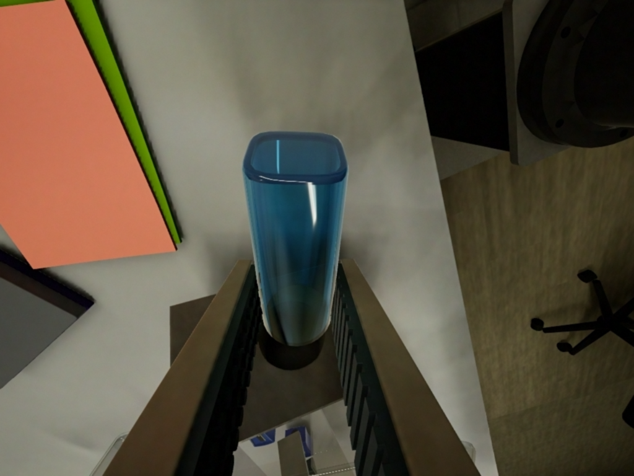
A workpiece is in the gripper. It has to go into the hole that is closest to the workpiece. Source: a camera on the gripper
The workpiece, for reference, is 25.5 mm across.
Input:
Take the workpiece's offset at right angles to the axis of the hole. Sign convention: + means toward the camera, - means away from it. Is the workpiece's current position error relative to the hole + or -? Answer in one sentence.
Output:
The error is -.
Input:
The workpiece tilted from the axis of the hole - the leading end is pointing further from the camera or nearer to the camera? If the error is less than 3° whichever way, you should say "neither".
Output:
nearer
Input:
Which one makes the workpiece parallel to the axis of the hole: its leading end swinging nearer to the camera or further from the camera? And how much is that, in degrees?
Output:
further, 9.2°
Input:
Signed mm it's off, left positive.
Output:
-2 mm
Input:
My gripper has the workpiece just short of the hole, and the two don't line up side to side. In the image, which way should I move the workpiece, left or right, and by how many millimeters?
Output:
Left, 2 mm
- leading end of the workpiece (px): (297, 311)
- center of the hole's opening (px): (291, 332)
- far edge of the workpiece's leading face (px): (296, 282)
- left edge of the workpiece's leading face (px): (262, 313)
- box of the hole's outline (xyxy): [258, 301, 324, 370]
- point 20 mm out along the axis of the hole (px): (291, 317)
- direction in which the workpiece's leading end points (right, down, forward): [-0.05, 0.71, 0.71]
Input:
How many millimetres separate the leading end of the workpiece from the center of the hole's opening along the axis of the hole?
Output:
Hard to tell from nearly end-on: about 8 to 20 mm. A side view would settle it.
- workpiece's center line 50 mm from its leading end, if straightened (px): (298, 230)
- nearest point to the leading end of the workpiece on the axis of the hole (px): (291, 319)
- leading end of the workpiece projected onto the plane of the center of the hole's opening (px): (297, 325)
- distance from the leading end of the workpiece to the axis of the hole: 4 mm
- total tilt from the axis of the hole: 9.2°
